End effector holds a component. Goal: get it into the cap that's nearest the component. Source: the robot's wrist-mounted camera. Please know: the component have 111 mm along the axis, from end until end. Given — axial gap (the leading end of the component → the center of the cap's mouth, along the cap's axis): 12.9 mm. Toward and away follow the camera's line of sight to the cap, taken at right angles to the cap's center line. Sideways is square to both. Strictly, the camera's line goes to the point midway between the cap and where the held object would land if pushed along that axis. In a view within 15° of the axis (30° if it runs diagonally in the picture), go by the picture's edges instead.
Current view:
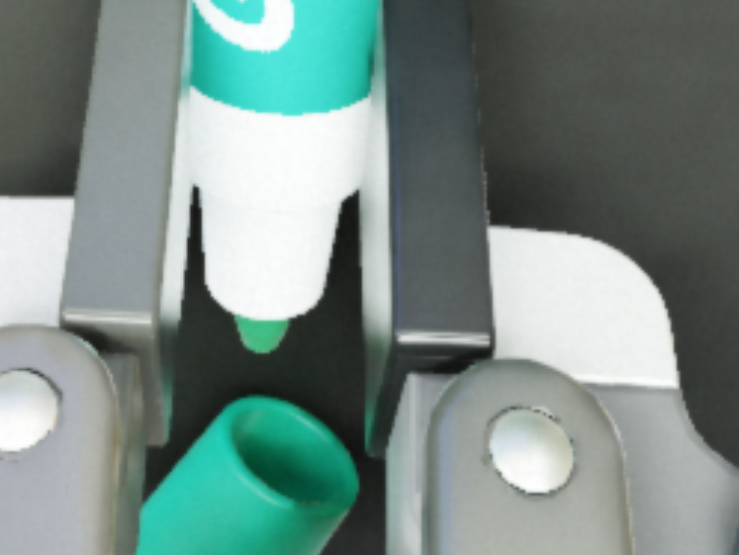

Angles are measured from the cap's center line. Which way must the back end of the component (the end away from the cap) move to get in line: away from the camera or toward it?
Away from the camera
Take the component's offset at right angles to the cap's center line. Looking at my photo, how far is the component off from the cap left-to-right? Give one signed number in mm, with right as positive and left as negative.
-8.3 mm
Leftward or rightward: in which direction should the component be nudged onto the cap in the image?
Rightward
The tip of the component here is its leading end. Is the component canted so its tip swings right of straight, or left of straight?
Right
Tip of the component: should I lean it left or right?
Left.
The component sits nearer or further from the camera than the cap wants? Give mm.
Nearer, 5.6 mm.
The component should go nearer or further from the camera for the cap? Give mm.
Further, 5.6 mm.
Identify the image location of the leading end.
[260, 343]
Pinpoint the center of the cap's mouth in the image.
[289, 453]
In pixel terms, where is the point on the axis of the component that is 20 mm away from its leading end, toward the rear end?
[272, 169]
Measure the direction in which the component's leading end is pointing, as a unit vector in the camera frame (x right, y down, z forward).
[-0.03, 0.89, 0.46]
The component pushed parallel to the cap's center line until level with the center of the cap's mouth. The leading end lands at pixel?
[204, 434]
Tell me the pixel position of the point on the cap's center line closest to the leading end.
[348, 365]
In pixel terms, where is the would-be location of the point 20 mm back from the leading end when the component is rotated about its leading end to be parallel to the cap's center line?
[358, 186]
